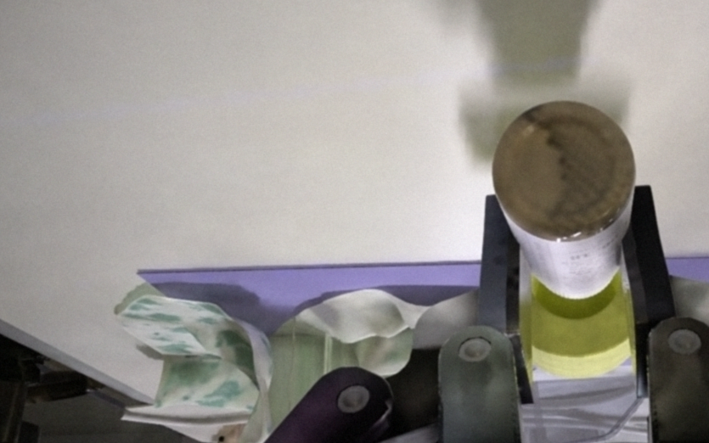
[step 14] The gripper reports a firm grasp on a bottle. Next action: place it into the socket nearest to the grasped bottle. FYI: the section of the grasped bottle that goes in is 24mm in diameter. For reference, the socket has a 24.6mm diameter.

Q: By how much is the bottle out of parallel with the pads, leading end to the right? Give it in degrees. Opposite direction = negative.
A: 0.2

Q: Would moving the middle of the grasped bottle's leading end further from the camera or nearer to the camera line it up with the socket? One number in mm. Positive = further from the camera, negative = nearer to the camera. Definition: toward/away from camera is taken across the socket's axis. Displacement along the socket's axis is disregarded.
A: 0

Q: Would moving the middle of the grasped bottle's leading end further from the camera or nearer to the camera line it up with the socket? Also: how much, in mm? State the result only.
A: 0 mm

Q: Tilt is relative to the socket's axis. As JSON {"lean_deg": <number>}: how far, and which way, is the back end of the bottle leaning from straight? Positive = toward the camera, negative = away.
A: {"lean_deg": 5.0}

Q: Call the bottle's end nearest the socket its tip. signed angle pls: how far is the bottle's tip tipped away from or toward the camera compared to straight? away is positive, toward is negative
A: +5.0°

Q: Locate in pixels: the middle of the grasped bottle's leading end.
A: (575, 257)

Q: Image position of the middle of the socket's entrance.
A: (574, 273)

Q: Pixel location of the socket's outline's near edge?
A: (577, 319)

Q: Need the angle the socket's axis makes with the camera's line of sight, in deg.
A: 15.7°

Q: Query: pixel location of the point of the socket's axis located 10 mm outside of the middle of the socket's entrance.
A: (573, 262)

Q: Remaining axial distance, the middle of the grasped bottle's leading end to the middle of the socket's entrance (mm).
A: 15 mm

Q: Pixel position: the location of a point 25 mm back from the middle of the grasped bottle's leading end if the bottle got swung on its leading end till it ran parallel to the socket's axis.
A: (573, 224)

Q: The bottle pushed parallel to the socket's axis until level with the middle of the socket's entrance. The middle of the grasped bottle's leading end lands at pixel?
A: (576, 274)
